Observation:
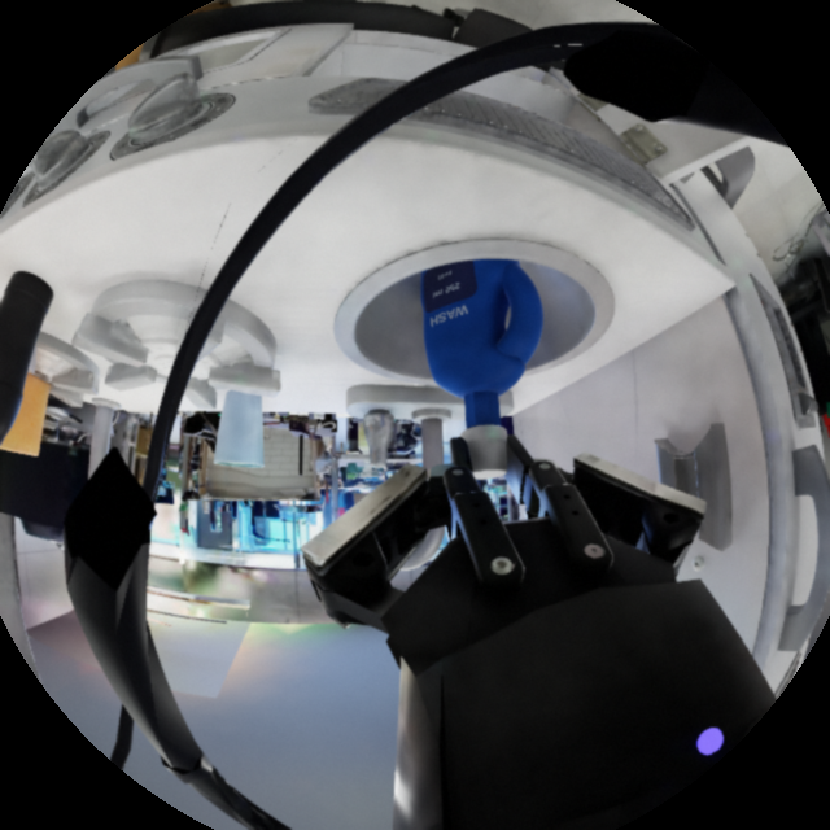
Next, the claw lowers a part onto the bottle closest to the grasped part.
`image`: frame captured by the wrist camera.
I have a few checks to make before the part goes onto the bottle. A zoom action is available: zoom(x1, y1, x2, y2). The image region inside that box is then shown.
zoom(420, 410, 550, 540)
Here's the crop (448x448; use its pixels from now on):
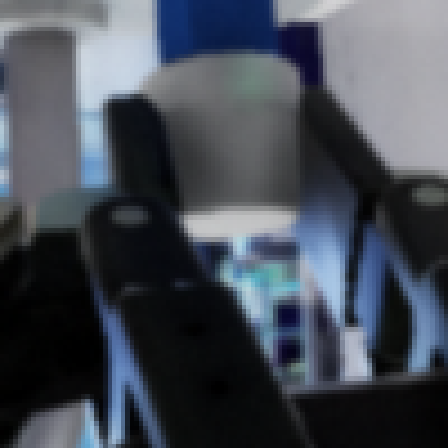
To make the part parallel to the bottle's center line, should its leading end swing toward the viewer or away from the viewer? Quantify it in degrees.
Toward, 10°
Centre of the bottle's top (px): [219, 63]
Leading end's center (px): [218, 82]
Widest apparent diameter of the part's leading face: 162 px
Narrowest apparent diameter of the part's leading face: 55 px
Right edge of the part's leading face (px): [299, 74]
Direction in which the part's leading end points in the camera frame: [-0.01, -0.92, 0.40]
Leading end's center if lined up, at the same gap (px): [221, 84]
